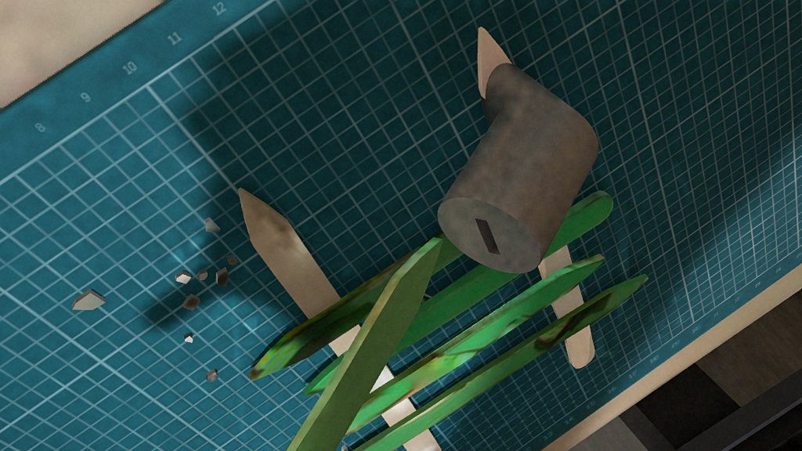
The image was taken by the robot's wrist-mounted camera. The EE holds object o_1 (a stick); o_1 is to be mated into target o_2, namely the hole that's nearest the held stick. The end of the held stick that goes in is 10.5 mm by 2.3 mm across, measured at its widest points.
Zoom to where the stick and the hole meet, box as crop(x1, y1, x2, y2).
crop(300, 150, 570, 420)
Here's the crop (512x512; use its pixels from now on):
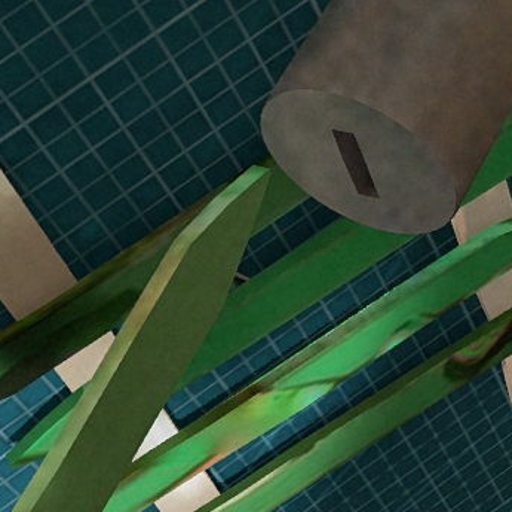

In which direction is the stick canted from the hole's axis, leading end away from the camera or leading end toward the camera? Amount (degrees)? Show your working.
If it were straight, the stick would be seen about 62° from end-on
It's seen about 60° from end-on
Its rear end leans 62 - 60 = 2° toward the camera, so its leading end points away from the camera
Answer: 2° away

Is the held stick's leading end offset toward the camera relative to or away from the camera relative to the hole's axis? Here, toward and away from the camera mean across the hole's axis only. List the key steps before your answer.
Leading end at [262, 169], hole at [355, 164]
Gap along the axis ≈ 7.5 mm
Pushed straight in, it lands at [294, 117]
Its miss has a component of 8.3 px toward the camera
Scale that way ≈ 4.61 px/mm
Offset = 8.3 / 4.61 = 1.8 mm
Answer: toward
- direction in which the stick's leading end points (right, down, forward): [0.49, -0.73, 0.49]
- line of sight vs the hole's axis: 60°
